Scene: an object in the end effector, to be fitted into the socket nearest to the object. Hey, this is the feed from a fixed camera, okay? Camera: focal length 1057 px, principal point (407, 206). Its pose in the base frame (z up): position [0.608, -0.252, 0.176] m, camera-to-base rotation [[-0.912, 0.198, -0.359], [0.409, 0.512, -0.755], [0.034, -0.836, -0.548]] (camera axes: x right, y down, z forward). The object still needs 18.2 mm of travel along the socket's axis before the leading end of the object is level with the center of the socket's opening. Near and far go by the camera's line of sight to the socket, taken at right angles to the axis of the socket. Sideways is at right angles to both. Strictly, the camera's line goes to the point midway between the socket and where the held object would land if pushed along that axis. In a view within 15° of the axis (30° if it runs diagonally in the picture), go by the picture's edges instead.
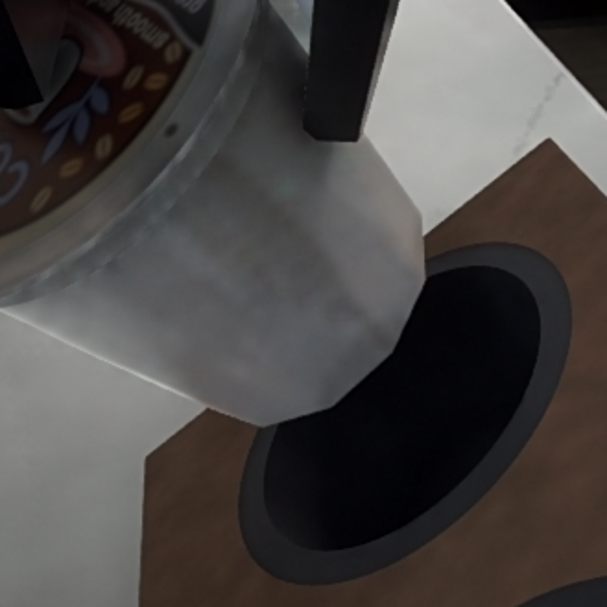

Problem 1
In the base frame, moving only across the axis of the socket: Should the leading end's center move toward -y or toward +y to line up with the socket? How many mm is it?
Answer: 4 mm +y
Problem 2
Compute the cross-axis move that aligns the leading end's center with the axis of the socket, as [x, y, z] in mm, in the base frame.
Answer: [1.0, 4.2, 0.8]
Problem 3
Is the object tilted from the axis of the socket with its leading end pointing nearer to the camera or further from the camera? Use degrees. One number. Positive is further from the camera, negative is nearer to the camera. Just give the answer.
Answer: 19
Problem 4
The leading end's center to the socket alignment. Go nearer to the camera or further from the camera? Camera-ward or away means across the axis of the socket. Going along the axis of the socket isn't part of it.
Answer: Nearer
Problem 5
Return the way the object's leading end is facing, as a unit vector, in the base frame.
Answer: [-0.59, -0.07, -0.80]
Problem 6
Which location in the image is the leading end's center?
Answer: (303, 292)
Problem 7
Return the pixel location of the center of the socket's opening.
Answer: (395, 395)
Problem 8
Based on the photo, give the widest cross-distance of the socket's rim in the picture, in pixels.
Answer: 349
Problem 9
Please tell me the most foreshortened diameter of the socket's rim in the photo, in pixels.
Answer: 188
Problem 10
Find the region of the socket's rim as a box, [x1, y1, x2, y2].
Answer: [263, 266, 540, 550]
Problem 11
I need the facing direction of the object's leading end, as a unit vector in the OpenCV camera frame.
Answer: [0.48, 0.52, 0.71]
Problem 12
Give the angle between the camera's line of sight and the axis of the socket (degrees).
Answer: 58
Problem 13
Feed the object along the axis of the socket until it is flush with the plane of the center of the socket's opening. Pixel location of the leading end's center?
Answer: (389, 378)
